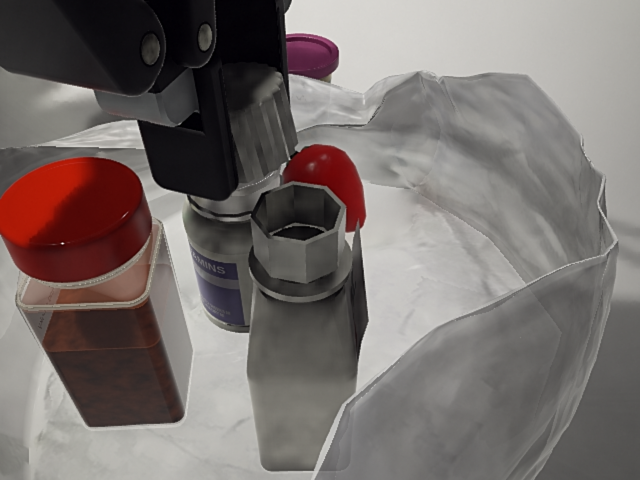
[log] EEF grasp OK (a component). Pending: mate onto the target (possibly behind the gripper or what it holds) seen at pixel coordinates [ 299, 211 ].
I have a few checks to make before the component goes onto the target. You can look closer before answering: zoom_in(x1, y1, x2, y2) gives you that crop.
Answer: zoom_in(80, 20, 370, 310)
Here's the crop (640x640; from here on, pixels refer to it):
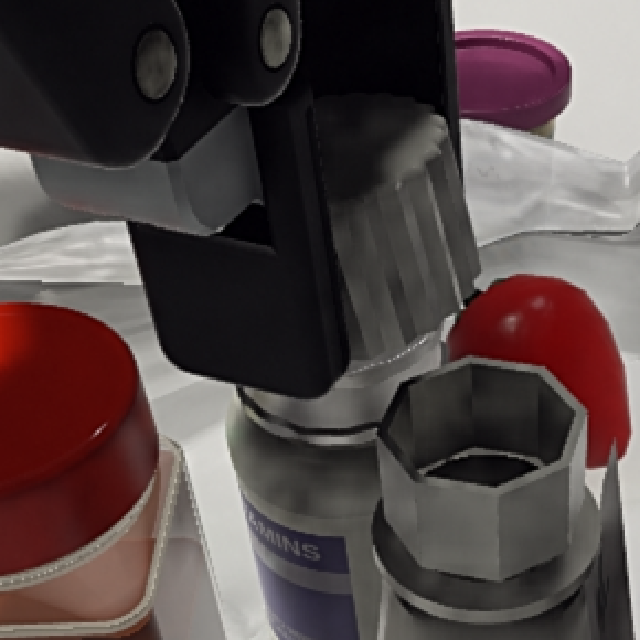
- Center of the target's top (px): x=483, y=421
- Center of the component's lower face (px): x=351, y=291
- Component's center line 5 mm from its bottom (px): x=340, y=256
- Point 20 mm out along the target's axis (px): x=479, y=295
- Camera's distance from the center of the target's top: 16.8 cm
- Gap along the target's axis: 17 mm
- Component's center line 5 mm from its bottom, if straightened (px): x=347, y=257
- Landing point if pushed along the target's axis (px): x=363, y=394
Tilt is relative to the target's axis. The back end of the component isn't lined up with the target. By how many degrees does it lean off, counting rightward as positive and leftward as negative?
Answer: -10°
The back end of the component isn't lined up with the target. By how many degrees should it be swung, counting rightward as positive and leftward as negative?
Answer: +10°
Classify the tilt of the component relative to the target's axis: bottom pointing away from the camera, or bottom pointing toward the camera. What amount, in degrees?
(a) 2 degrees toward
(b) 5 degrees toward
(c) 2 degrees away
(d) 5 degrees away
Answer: b
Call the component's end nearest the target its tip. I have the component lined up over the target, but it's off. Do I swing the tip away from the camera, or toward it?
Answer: Away from the camera.
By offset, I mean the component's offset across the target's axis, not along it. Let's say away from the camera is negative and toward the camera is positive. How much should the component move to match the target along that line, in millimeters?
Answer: +7 mm
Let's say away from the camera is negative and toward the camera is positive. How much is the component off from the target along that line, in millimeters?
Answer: -7 mm
